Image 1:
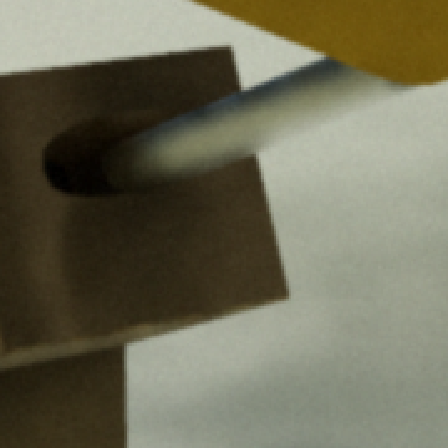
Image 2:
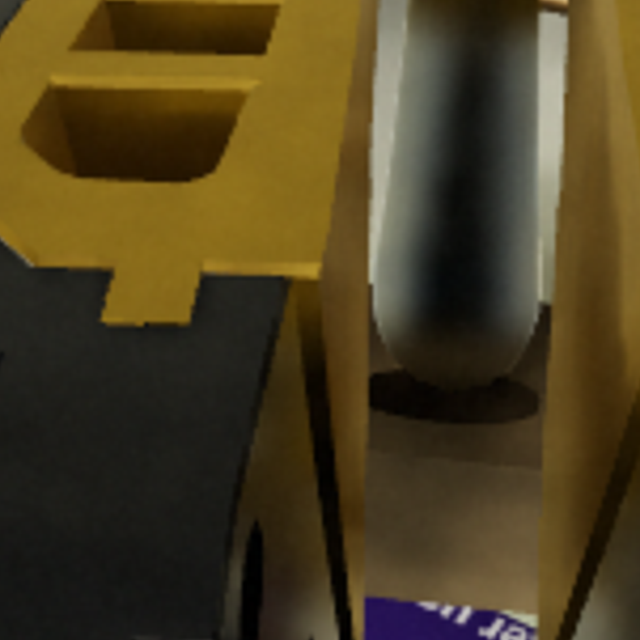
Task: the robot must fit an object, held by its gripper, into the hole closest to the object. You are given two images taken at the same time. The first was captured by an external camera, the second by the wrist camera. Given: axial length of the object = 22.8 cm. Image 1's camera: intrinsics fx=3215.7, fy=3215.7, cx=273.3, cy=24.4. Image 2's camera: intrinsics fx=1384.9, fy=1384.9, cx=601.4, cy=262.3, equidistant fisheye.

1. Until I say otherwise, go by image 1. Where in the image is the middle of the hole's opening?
(126,151)
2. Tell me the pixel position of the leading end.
(137,168)
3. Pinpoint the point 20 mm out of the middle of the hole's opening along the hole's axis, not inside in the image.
(258,104)
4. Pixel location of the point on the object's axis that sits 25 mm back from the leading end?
(302,99)
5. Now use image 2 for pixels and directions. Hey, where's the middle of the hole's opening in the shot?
(449,396)
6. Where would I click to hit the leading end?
(451,377)
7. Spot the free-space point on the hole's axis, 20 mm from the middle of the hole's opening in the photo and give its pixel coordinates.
(458,260)
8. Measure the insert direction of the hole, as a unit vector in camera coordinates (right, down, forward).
[-0.12, 0.73, 0.67]
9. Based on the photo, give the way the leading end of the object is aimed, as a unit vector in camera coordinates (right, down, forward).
[-0.12, 0.71, 0.70]
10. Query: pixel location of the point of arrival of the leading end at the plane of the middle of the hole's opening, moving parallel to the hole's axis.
(450,383)
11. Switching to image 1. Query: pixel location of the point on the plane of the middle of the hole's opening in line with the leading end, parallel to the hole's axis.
(131,170)
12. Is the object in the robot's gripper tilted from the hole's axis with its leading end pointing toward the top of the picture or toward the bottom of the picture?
down
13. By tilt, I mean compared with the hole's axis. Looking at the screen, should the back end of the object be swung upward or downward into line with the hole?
downward
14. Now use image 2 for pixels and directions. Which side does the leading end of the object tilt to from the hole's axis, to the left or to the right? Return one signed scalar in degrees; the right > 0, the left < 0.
0.0
